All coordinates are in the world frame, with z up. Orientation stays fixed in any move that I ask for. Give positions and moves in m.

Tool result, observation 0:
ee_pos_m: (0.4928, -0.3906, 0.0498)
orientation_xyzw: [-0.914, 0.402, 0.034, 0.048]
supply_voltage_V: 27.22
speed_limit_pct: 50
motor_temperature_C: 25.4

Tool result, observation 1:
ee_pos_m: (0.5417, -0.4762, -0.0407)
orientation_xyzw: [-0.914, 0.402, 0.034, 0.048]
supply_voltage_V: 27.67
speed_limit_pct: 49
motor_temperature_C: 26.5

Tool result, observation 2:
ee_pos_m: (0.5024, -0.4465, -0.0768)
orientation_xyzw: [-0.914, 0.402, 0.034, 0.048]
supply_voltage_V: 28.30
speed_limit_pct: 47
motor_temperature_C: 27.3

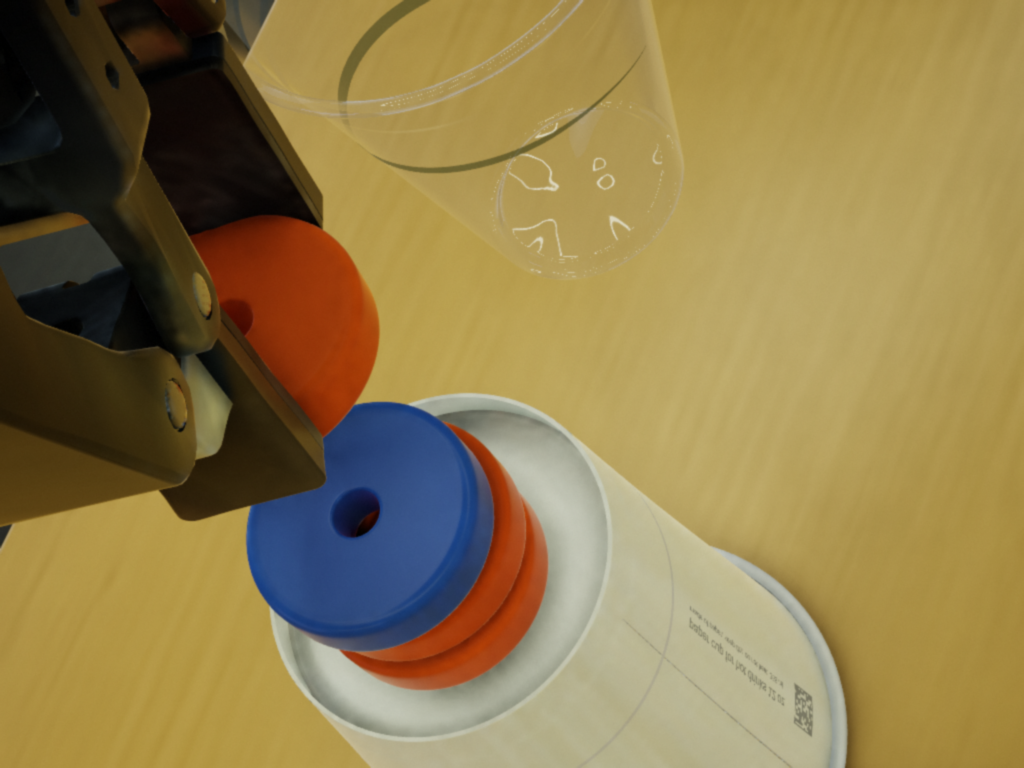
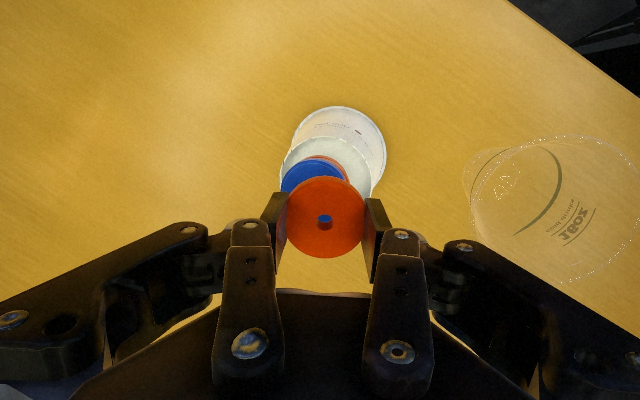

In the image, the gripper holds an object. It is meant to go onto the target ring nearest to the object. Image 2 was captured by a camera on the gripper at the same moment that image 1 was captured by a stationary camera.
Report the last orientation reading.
[-0.914, 0.402, 0.034, 0.048]

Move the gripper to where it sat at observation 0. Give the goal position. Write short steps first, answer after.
Now at (0.5024, -0.4465, -0.0768)
Move by (-0.0096, 0.0559, 0.1266)
x: 0.5024 - 0.0096 = 0.4928
y: -0.4465 + 0.0559 = -0.3906
z: -0.0768 + 0.1266 = 0.0498
Final answer: (0.4928, -0.3906, 0.0498)

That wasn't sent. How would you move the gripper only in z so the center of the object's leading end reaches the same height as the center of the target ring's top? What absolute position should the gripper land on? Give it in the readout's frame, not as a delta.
(0.5024, -0.4465, -0.1078)
